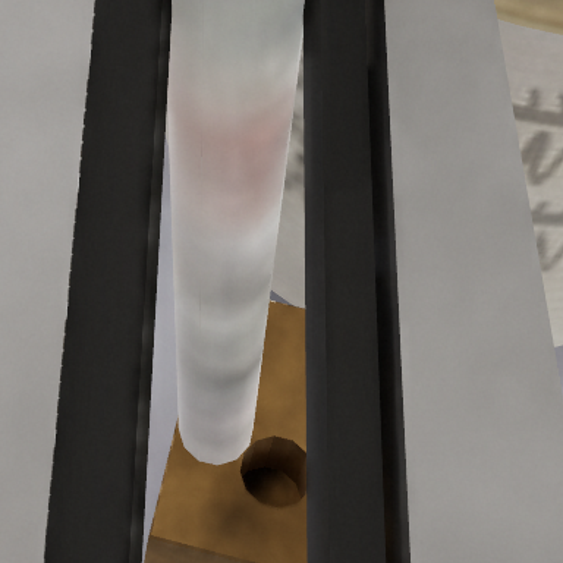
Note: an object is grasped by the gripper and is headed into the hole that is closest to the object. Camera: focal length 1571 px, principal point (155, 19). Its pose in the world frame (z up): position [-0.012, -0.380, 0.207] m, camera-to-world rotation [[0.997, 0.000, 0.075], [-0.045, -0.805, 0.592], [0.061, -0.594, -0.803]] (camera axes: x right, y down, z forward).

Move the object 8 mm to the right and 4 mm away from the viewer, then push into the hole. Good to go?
No. Tilt the object's back end 2° to the right and 9° away from the viewer, pivoting on its leading end. Then make that move, and guide it straight in.
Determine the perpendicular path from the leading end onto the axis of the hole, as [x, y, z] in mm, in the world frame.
[8.8, 1.5, 0.0]
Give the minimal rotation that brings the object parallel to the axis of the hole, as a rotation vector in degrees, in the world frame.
[-7, 5, 0]
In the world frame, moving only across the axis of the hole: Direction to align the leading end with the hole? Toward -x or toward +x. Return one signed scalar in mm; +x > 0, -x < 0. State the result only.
9
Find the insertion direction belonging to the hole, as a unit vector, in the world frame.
[0.00, 0.00, -1.00]
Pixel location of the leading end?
(215, 431)
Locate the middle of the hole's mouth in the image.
(276, 471)
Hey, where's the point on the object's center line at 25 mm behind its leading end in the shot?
(219, 363)
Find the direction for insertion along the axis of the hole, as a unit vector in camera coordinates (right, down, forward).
[-0.06, 0.59, 0.80]
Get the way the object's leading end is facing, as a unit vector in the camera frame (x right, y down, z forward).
[0.02, 0.48, 0.87]
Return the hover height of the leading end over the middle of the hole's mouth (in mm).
16
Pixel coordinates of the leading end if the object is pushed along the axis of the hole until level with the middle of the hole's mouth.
(202, 485)
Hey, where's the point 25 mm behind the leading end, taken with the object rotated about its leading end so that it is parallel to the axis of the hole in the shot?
(239, 330)
